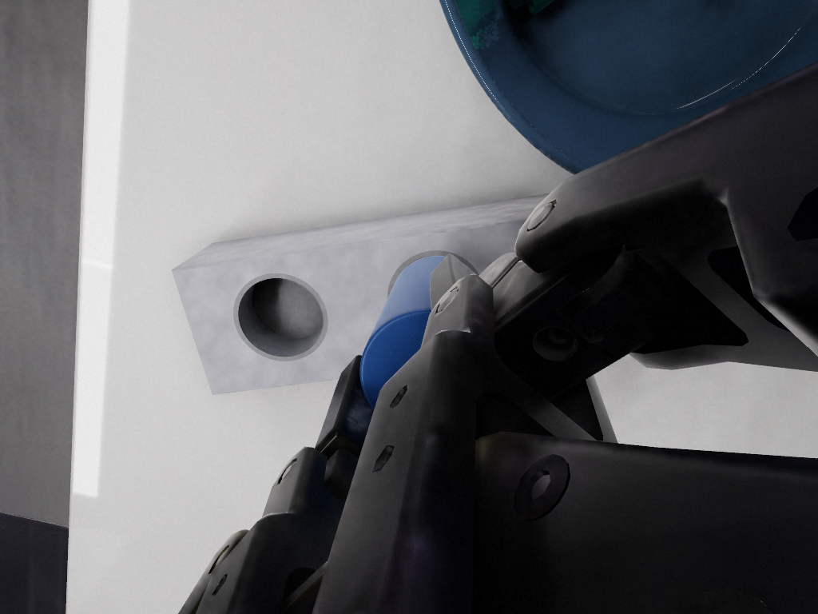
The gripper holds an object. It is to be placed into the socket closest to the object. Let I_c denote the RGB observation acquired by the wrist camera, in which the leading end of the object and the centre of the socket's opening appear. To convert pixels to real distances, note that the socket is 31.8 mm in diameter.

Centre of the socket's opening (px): x=436, y=297
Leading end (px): x=437, y=300
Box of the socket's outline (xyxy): [392, 255, 479, 337]
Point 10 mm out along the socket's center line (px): x=436, y=307
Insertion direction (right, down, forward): [0.02, -0.36, 0.93]
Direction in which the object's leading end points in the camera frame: [0.08, -0.28, 0.96]
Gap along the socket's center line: 21.7 mm
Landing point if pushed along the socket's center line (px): x=435, y=279

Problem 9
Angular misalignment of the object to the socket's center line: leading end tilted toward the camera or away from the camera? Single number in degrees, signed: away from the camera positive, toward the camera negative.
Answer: +4.8

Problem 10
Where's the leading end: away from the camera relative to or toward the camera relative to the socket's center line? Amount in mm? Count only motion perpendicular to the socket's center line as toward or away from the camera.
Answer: Toward, 6.9 mm

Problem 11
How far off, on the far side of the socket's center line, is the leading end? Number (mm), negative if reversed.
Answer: -6.9

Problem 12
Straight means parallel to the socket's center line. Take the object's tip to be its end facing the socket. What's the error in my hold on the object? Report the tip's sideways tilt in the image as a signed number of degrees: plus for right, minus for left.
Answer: 3.2°

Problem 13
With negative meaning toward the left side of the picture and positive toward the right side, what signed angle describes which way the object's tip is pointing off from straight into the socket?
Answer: +3.2°
